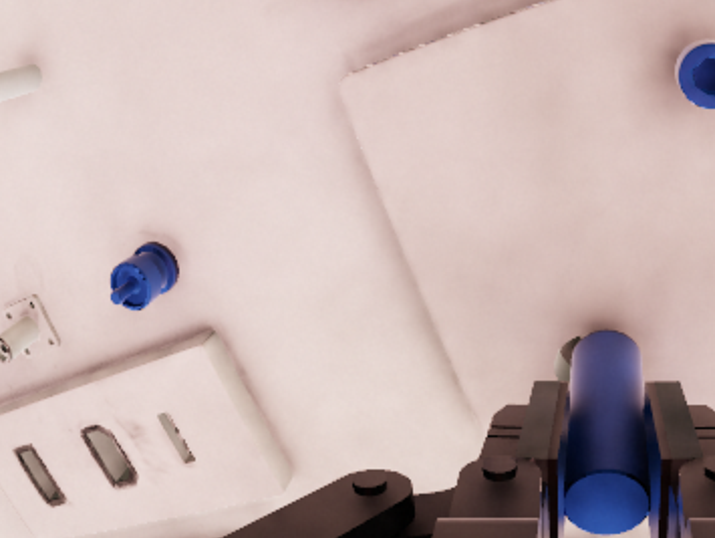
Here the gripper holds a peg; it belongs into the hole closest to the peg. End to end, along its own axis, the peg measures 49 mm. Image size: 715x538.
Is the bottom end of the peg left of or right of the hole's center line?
right
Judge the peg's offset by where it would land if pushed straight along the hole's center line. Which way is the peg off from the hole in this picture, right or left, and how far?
Right, 3.5 mm
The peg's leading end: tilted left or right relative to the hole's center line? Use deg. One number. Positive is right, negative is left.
-1
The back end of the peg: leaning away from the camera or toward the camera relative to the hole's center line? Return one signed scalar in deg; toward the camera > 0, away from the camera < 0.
-4
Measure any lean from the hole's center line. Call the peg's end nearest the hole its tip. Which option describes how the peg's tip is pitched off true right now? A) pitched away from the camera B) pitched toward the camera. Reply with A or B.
B
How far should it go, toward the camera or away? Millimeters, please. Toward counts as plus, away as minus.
-3.7 mm
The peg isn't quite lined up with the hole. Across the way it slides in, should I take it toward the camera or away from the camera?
away
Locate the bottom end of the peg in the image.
(606, 359)
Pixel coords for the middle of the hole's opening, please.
(591, 367)
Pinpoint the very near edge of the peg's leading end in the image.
(608, 328)
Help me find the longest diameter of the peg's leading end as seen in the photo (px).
70 px
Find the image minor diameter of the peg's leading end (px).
59 px
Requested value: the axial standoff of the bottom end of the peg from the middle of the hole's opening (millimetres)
2.3 mm
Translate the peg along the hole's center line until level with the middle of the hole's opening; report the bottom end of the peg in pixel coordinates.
(606, 354)
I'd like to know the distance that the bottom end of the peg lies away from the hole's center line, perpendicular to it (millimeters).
5.1 mm
